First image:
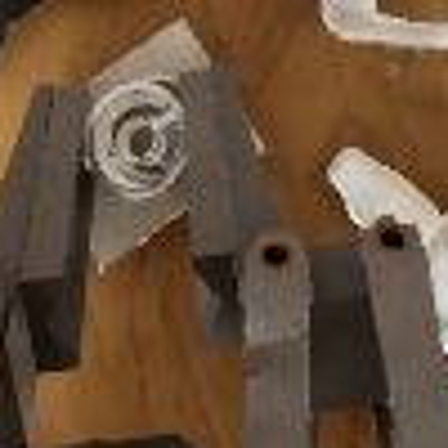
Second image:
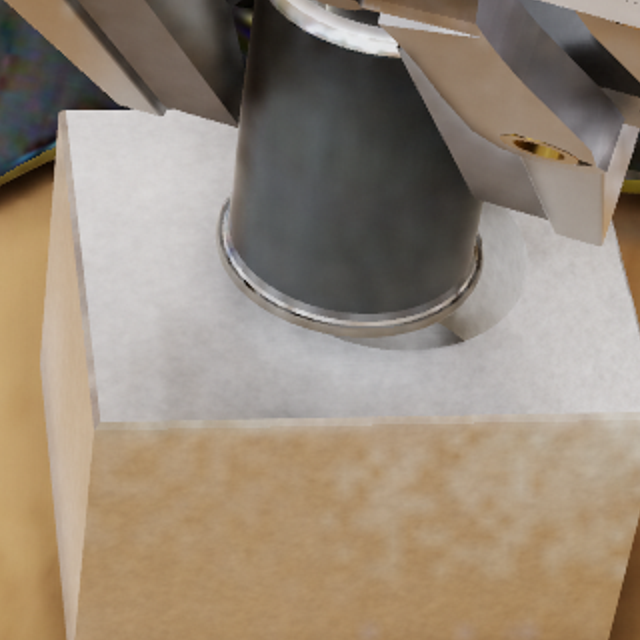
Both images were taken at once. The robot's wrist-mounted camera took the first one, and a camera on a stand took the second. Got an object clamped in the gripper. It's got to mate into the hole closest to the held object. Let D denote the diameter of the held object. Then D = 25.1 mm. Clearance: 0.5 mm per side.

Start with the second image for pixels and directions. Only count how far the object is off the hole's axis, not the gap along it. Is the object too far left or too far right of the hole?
left

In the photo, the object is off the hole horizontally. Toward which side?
The left side

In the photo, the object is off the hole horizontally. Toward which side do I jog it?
The right side

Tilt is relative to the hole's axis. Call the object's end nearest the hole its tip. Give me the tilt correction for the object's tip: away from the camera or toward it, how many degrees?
Away from the camera, 3.3°

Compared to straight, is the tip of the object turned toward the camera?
Yes

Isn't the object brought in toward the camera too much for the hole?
Yes

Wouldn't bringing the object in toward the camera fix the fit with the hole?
No

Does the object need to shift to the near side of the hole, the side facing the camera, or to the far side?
far
